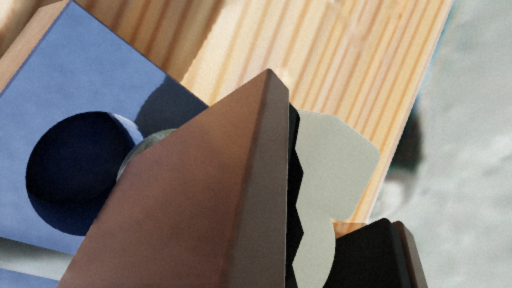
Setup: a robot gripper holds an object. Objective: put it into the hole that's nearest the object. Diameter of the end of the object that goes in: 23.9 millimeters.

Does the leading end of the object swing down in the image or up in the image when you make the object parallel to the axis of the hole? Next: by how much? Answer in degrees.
1° up
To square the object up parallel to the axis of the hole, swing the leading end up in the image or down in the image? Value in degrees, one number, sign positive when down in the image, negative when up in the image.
-1
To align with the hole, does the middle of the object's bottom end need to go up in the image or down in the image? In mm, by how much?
3 mm up
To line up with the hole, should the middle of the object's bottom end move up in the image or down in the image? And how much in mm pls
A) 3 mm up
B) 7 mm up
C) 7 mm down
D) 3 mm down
A
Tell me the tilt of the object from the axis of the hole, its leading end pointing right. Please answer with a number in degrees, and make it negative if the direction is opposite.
3
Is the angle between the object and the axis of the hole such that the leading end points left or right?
Right
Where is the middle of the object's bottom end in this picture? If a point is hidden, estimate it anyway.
(174, 186)
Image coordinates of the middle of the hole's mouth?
(95, 174)
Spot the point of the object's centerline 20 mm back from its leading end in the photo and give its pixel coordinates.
(216, 215)
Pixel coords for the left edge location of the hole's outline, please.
(25, 185)
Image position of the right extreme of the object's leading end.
(227, 178)
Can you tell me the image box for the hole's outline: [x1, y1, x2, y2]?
[25, 111, 156, 236]
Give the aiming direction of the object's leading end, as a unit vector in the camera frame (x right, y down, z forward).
[-0.50, -0.16, 0.85]
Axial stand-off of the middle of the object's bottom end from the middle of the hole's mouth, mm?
7 mm
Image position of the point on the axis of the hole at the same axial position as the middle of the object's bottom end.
(105, 183)
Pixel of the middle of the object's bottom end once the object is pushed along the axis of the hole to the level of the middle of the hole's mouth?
(162, 178)
